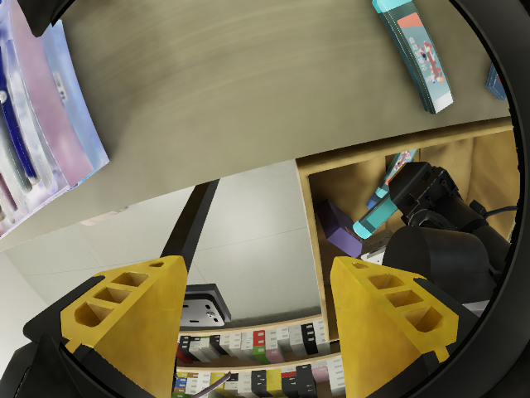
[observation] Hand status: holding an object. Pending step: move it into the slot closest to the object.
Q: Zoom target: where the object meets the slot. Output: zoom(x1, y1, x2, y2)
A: zoom(330, 170, 430, 270)
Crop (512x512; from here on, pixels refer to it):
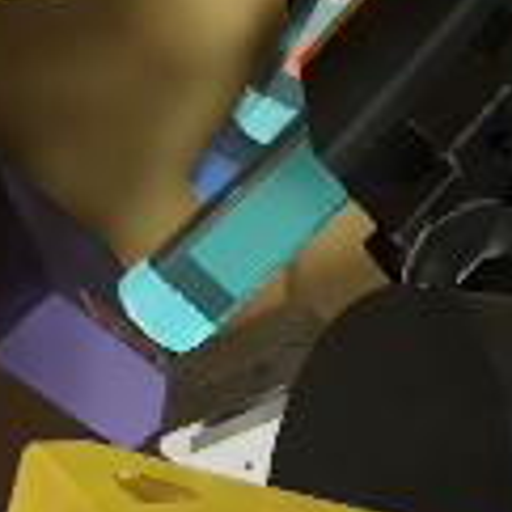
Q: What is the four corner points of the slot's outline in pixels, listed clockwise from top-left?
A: [85, 293], [151, 345], [161, 365], [95, 314]
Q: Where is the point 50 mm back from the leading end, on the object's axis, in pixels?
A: [273, 207]
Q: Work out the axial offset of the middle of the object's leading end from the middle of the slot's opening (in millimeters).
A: 5.2 mm
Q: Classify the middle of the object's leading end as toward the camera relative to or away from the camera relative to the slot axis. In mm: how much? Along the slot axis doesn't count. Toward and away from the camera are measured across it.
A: Hard to tell from this view: somewhere between 19.0 mm toward and 4.0 mm away. A closer look or another angle would help.
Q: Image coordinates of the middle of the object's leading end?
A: [143, 328]
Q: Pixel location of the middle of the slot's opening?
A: [124, 330]
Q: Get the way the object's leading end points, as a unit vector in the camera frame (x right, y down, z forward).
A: [-0.62, 0.69, 0.37]
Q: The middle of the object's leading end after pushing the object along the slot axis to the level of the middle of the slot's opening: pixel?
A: [129, 340]
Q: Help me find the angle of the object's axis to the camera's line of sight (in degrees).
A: 78°
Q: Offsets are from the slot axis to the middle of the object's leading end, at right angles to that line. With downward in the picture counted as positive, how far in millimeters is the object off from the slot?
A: +3.1 mm
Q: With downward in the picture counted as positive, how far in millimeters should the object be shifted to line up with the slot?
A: -3.1 mm
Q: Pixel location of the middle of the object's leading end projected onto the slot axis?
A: [137, 318]
